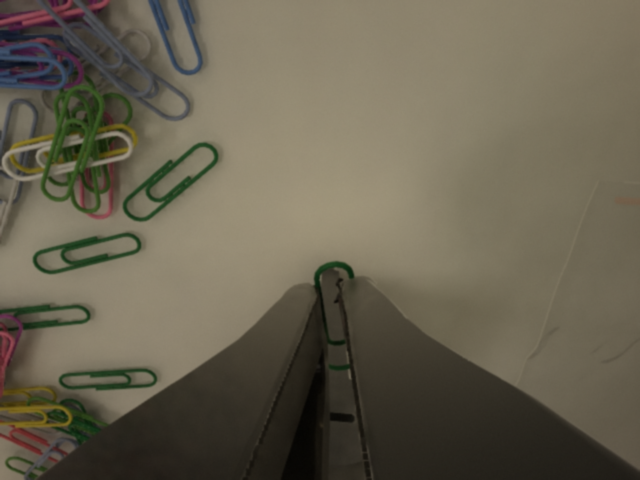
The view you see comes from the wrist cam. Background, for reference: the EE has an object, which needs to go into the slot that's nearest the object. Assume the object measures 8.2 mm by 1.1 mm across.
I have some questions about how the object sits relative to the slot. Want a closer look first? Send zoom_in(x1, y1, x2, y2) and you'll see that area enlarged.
zoom_in(250, 260, 470, 480)
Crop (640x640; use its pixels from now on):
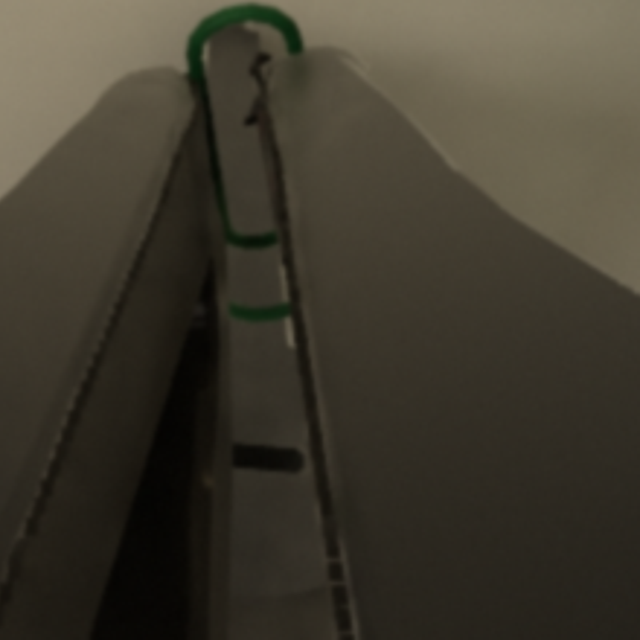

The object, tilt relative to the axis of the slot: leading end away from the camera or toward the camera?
Away

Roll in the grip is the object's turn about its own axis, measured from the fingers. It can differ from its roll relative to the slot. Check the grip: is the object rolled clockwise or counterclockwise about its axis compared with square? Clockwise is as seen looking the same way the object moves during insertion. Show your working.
Across its leading end, its midline runs from (229, 325) to (316, 310)
Square in the fingers, that would run from (228, 321) to (317, 314)
So it's rolled about 6° counterclockwise
Answer: Counterclockwise

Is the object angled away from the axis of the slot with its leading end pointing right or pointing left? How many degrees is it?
Right, 12°

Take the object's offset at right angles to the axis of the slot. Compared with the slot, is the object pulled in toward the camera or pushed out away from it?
Pushed out

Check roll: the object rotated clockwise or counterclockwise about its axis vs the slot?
Counterclockwise

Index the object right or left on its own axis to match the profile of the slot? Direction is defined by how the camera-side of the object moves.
Left

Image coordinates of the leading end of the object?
(272, 317)

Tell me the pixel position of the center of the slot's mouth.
(241, 455)

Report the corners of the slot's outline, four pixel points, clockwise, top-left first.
(178, 437), (304, 449), (305, 474), (177, 462)

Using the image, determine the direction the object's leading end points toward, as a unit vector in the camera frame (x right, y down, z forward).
[0.11, 0.71, 0.69]

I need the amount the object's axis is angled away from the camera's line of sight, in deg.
34°

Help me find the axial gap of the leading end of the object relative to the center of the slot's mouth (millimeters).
12.7 mm

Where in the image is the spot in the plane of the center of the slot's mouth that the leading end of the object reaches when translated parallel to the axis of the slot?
(246, 436)

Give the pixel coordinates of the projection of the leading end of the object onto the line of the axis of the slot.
(267, 336)
